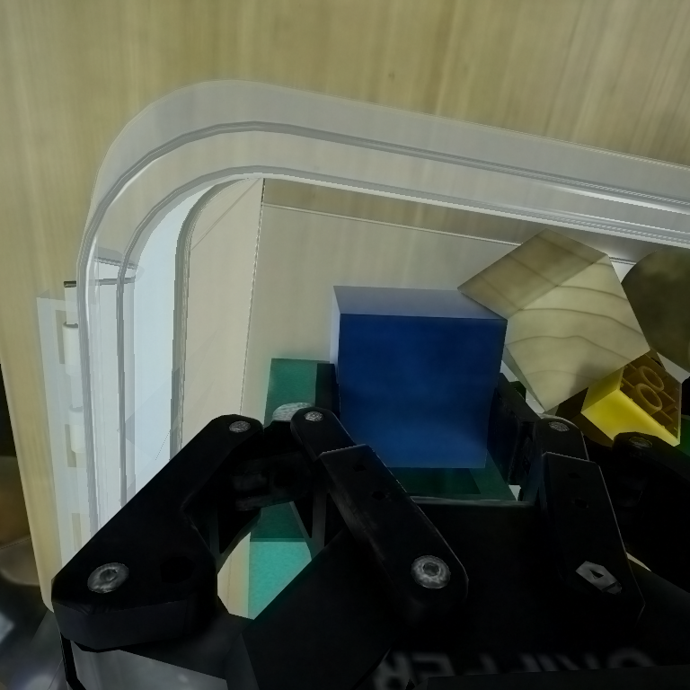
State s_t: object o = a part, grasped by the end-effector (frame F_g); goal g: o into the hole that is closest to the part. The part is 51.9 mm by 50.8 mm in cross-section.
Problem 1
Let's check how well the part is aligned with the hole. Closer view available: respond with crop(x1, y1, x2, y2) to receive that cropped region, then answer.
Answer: crop(290, 270, 580, 560)
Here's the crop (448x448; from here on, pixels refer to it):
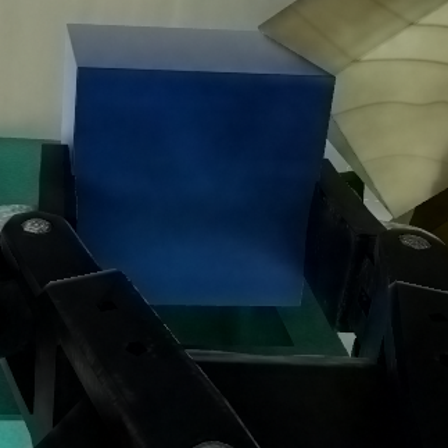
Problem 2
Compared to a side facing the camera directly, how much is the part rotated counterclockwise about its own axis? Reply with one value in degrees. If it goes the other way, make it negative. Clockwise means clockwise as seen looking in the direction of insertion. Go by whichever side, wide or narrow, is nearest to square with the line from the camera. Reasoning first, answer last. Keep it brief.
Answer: Across its leading end, its midline runs from [61, 249] to [266, 252]
Square to the camera, that would run from [62, 239] to [270, 263]
So it's rolled about 12° counterclockwise
=> 12
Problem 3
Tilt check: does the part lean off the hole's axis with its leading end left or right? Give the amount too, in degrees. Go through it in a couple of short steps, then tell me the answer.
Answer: Leading end at [164, 251]
50 mm back along its center line: [182, 54]
If it were straight, that would be at [197, 64]
The difference has a component of 16.7 px left
At about 4.46 px/mm, that's 16.7 / 4.46 = 3.7 mm
Its back end leans asin(3.7 / 50) = 4° that way, so its leading end points right
=> right, 4 degrees
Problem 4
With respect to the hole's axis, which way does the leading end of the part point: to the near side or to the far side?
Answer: near side
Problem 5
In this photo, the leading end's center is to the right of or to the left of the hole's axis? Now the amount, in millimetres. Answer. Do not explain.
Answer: right, 0.5 mm
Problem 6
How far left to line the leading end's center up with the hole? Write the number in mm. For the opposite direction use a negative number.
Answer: 0.5
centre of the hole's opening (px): [159, 271]
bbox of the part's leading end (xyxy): [57, 207, 301, 307]
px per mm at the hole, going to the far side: 2.3
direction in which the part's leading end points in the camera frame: [-0.05, 0.96, 0.29]
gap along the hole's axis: 6.6 mm
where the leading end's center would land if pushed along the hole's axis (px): [160, 272]
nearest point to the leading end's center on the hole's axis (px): [162, 250]
